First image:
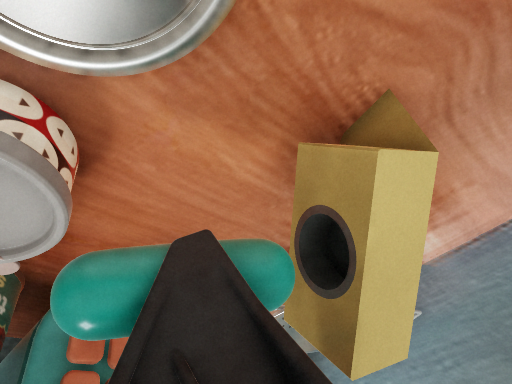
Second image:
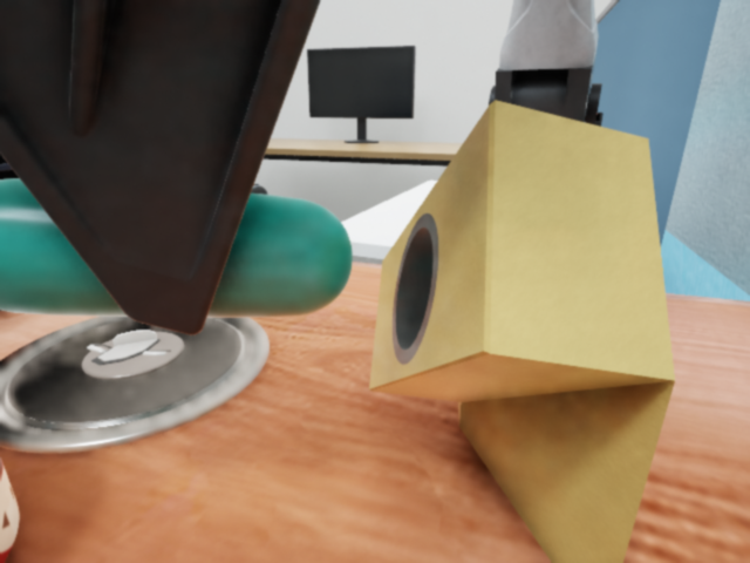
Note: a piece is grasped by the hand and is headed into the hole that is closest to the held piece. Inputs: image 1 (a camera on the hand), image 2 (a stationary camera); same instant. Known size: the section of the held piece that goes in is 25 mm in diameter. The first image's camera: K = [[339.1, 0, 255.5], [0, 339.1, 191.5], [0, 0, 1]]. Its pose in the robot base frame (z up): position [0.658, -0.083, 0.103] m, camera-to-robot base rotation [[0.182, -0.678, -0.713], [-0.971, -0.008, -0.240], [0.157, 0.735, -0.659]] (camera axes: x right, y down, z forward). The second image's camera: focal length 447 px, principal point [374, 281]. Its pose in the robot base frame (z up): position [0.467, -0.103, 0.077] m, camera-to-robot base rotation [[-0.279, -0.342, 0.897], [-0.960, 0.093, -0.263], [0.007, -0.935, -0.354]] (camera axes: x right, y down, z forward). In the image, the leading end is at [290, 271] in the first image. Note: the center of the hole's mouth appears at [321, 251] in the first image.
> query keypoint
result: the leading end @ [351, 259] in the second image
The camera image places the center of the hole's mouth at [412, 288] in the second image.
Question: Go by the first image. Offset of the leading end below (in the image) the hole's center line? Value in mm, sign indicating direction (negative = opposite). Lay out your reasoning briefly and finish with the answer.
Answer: Leading end at [290, 271], hole at [321, 251]
Gap along the axis ≈ 15.5 mm
Pushed straight in, it lands at [325, 265]
Its miss has a component of 14.4 px down in the image
Scale that way ≈ 2.74 px/mm
Offset = 14.4 / 2.74 = 5.3 mm
Answer: 5.3
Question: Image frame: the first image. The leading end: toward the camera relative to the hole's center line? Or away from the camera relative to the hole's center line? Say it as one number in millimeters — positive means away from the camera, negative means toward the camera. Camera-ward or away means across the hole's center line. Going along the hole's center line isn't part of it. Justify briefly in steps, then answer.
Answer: The first image: leading end at [290, 271], hole at [321, 251]
The second image: leading end at [351, 259], hole at [412, 288]
Let g be the gap along the axis, d the offset away from the first image's camera, and s the offset downward in the first image
s ≈ 5.2 mm
In the first image it looks 11.6 mm out along the axis: 0.77 g + 0.63 d - 0.02 s = 11.6
In the second image it looks 14.1 mm out along the axis: 0.97 g - 0.18 d - 0.18 s = 14.1
Solving: g = 15.4 mm, d = -0.3 mm
Answer: -0.3
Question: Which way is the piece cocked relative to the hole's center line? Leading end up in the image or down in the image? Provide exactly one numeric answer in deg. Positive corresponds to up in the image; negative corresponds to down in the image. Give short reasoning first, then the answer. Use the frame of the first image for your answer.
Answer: Leading end at [290, 271]
50 mm back along its center line: [139, 289]
If it were straight, that would be at [142, 296]
The difference has a component of 7.3 px up in the image
At about 3.6 px/mm, that's 7.3 / 3.6 = 2.0 mm
Its tail end leans asin(2.0 / 50) = 2° that way, so its leading end points down in the image
Answer: -2
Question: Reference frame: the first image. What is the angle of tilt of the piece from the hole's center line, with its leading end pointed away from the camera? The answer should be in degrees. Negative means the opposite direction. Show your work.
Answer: If it were straight, the piece would be seen about 56° from end-on
It's seen about 64° from end-on
Its tail end leans 64 - 56 = 8° away from the camera, so its leading end points toward the camera
Answer: -8
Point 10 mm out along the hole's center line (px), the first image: [300, 254]
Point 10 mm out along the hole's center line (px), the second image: [370, 281]
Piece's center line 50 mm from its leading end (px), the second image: [93, 249]
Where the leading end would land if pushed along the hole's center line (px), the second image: [419, 271]
